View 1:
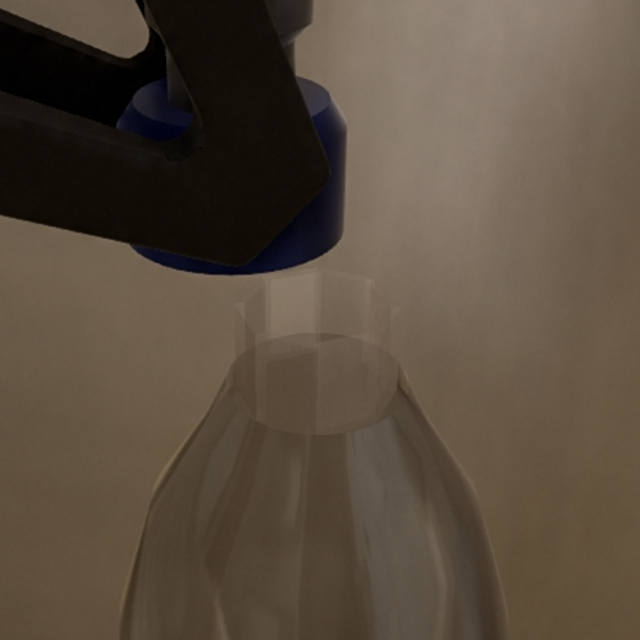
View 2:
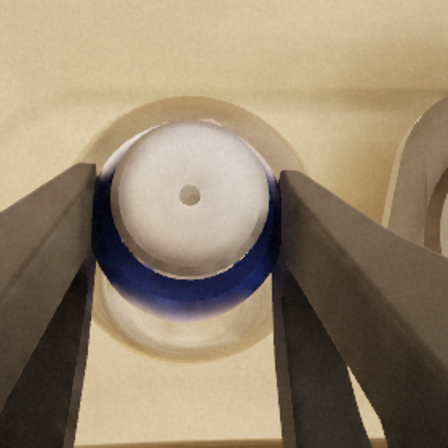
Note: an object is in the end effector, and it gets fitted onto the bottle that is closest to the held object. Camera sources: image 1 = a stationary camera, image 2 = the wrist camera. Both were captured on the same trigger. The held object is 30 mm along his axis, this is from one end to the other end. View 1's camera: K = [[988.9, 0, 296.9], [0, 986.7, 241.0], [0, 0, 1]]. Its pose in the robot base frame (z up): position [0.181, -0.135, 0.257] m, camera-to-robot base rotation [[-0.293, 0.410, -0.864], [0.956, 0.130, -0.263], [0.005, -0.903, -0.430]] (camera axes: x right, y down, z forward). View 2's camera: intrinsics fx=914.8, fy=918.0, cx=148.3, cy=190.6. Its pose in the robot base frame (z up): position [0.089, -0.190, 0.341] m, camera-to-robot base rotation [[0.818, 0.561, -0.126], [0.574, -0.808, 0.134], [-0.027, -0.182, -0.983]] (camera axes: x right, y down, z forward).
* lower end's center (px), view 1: (235, 224)
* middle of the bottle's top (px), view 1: (318, 305)
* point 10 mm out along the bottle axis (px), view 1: (319, 234)
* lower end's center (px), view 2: (184, 231)
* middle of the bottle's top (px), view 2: (192, 179)
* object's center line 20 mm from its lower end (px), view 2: (187, 209)
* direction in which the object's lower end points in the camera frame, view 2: [0.02, 0.18, 0.98]
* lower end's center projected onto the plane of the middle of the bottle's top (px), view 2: (183, 242)
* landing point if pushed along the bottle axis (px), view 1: (237, 311)
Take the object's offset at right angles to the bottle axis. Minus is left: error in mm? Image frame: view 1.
-10.2 mm
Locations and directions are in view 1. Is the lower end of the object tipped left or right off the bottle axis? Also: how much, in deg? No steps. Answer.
0 deg
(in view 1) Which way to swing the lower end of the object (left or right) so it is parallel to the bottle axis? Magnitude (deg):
0 deg
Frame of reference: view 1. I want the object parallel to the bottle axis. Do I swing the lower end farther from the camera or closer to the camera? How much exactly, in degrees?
1 deg closer
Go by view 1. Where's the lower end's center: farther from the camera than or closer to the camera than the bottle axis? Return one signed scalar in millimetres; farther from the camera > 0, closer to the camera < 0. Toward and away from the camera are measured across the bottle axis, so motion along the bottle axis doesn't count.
-1.4
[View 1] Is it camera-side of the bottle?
Yes.
